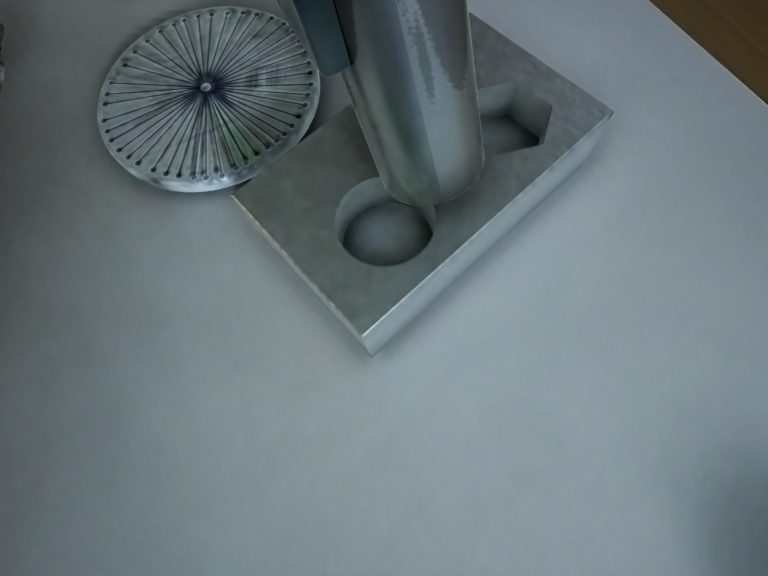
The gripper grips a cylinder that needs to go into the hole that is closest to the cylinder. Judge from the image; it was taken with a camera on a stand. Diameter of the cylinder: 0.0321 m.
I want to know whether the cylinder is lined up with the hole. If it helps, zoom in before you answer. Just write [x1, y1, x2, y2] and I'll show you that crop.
[250, 0, 610, 360]
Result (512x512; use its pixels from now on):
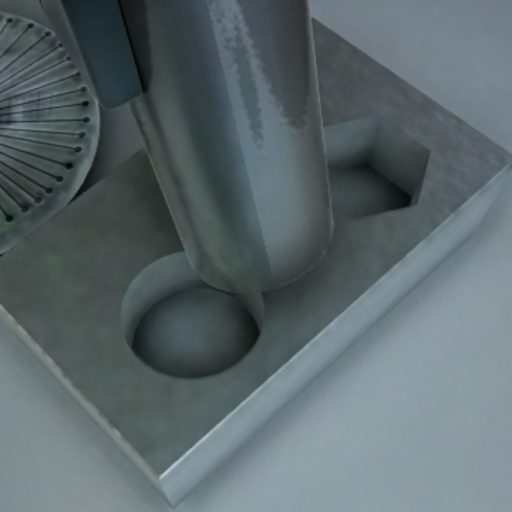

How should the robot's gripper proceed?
Swing the cylinder's back end 12 deg right and 11 deg towards the camera, pivoting on its lower end. Move the cylinder 15.6 mm left and 11.4 mm towards the camera. Then guide it straight in.
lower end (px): (258, 237)
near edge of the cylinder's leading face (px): (259, 294)
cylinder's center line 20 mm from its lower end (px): (240, 163)
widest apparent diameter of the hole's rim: 144 px
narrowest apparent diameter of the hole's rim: 127 px
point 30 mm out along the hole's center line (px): (181, 235)
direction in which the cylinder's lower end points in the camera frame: [0.27, 0.50, 0.83]
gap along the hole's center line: 11.6 mm
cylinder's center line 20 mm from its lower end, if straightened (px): (262, 175)
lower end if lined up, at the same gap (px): (188, 286)
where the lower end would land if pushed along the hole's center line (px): (257, 266)
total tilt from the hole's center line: 16 deg
